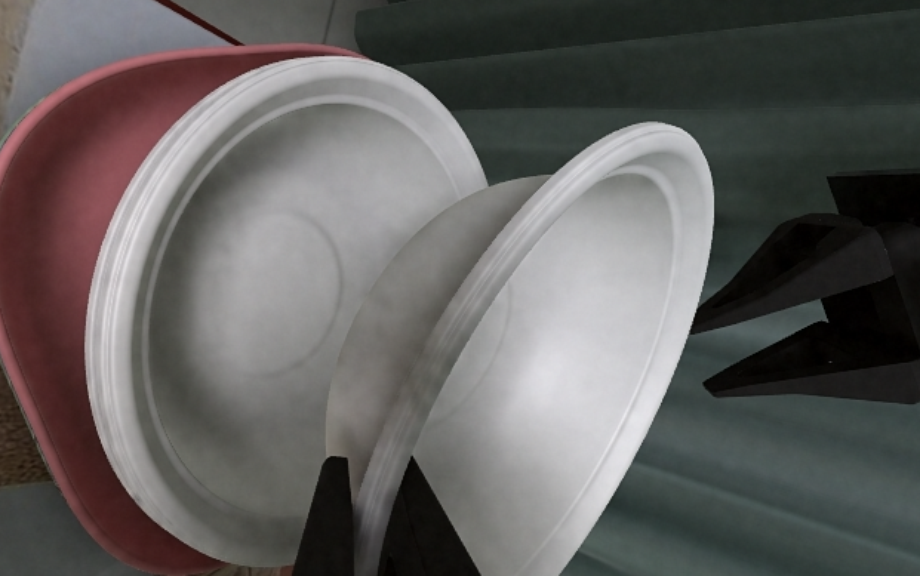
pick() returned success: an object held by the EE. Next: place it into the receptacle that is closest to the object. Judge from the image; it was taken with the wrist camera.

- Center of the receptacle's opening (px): (371,317)
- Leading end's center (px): (446,342)
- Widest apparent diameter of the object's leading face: 287 px
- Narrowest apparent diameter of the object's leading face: 154 px
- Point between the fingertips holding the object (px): (361,477)
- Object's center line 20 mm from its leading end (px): (502,375)
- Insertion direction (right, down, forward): [-0.80, -0.14, 0.58]
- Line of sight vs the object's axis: 58 deg
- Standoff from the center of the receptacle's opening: 18.4 mm
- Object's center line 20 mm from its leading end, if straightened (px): (507,358)
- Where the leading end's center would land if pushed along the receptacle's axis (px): (397,329)
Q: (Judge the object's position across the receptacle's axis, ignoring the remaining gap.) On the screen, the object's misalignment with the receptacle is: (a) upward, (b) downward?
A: (b) downward
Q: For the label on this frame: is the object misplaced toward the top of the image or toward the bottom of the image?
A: Bottom
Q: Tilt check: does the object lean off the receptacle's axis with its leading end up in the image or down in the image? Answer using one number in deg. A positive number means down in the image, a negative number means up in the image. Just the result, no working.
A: -13
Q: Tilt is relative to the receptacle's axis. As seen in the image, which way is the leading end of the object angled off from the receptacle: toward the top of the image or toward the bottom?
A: top
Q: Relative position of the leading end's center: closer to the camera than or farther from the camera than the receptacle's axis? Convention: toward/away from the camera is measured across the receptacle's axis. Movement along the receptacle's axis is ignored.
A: Farther
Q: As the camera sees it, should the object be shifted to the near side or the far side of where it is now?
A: the near side
